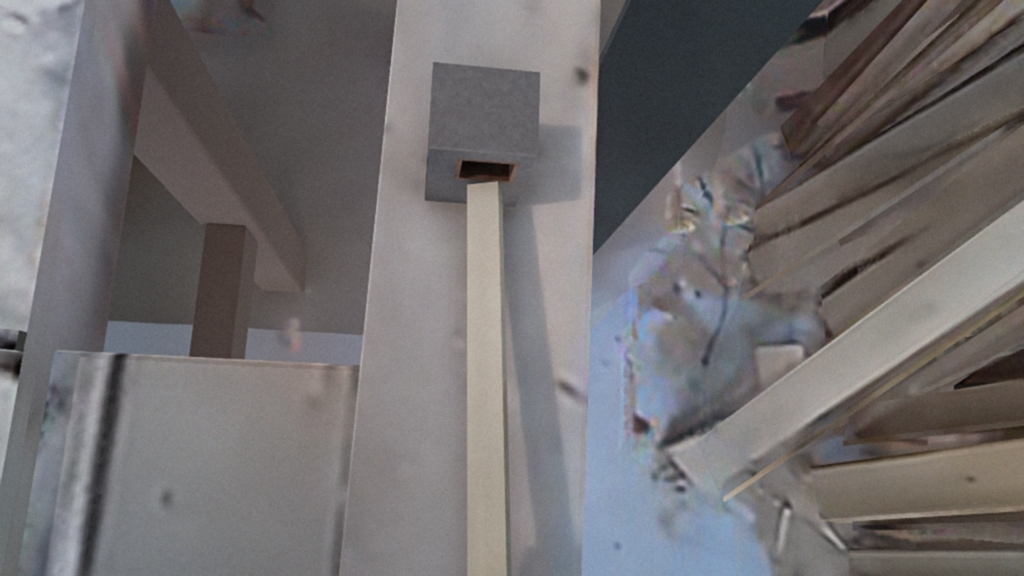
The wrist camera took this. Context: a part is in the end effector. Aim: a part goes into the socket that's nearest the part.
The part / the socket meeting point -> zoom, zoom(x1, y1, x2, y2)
zoom(360, 130, 580, 350)
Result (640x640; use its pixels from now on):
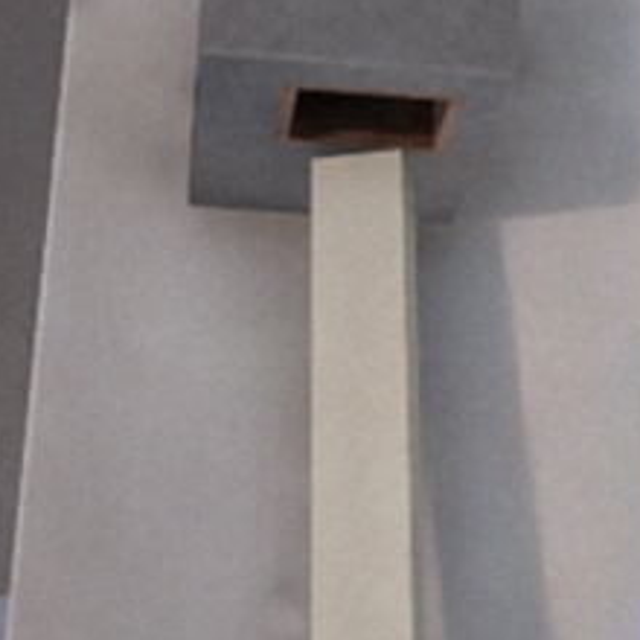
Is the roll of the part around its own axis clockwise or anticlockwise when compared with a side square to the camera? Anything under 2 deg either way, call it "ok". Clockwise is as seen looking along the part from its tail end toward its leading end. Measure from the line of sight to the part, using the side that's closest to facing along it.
Anticlockwise
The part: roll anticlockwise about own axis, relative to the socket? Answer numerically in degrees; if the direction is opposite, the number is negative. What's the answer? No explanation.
+16
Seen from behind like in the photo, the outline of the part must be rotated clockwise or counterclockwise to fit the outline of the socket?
clockwise
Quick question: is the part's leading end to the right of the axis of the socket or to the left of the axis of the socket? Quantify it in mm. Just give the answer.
Left, 0.1 mm
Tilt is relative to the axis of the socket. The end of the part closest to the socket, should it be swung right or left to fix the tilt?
It should be swung right.
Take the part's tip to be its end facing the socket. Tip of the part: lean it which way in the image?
Right
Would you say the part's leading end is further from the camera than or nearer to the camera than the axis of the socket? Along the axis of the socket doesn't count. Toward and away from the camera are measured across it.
Further
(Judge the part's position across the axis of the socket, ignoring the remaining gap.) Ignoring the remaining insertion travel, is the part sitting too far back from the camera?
Yes.
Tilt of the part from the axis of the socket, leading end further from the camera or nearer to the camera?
Further
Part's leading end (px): [363, 176]
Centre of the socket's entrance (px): [367, 120]
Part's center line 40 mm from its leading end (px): [368, 589]
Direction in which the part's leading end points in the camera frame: [-0.03, -0.90, 0.44]
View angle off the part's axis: 56 deg
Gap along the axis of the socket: 3.3 mm
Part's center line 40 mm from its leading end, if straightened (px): [344, 620]
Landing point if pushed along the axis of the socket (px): [365, 140]
